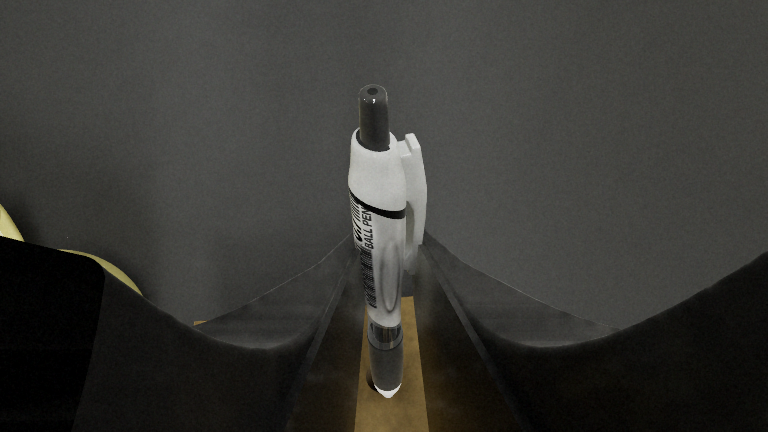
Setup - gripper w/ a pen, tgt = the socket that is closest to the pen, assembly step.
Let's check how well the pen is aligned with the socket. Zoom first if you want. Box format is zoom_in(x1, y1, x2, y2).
zoom_in(330, 302, 460, 432)
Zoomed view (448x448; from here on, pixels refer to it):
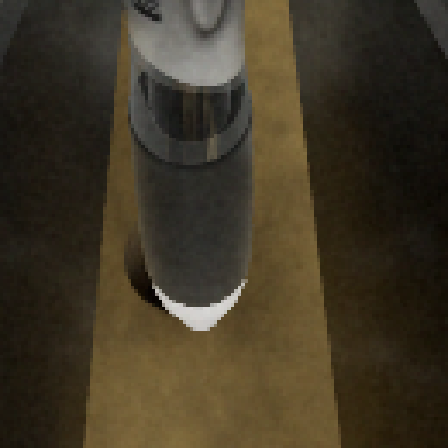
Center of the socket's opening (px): [182, 254]
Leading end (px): [200, 313]
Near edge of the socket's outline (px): [189, 313]
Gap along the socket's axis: 0.1 mm
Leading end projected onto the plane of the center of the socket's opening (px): [200, 313]

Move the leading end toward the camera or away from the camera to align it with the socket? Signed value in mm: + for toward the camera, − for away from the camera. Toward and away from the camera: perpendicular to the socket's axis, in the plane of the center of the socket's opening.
-6.7

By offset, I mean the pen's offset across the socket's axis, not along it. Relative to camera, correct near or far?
Far

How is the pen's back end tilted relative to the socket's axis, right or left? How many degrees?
Right, 1°

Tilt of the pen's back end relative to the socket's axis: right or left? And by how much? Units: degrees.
Right, 1°
